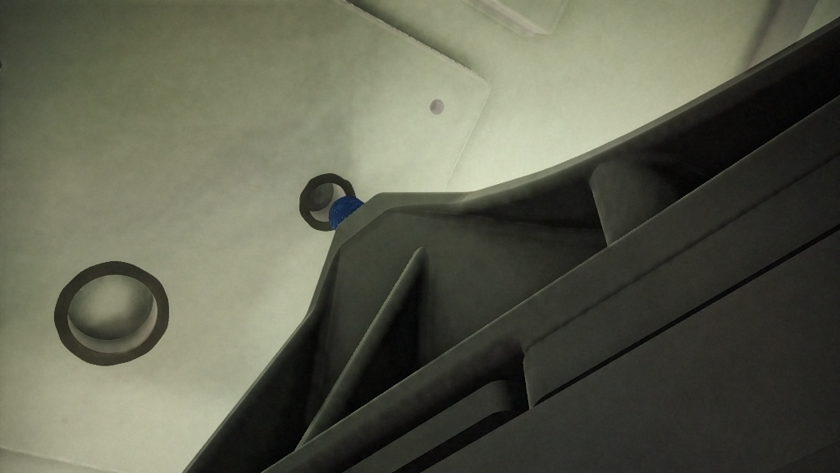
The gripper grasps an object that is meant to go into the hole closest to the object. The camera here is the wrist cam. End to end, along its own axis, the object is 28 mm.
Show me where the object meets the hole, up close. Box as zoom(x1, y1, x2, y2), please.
zoom(290, 150, 400, 260)
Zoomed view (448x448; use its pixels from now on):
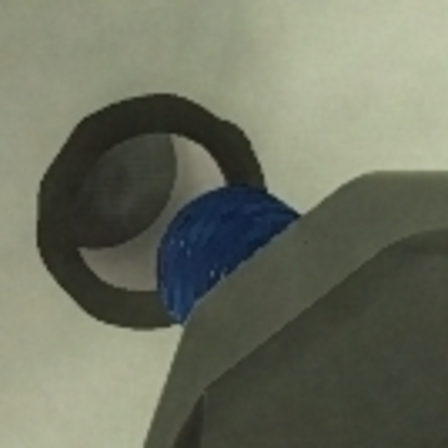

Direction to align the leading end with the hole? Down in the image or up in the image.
up

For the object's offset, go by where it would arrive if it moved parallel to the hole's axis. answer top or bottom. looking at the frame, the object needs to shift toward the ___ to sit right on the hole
top

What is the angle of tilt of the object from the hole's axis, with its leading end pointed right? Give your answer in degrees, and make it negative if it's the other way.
1

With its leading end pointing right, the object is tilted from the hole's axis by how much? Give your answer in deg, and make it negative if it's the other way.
1

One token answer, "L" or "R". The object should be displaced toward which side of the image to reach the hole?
L

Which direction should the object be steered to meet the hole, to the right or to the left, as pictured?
It should be steered to the left.
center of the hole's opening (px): [154, 214]
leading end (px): [228, 260]
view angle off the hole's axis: 23 degrees
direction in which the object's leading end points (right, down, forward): [-0.39, -0.27, 0.88]
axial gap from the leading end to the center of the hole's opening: 0.52 cm
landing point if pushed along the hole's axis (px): [196, 235]
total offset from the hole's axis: 0.27 cm
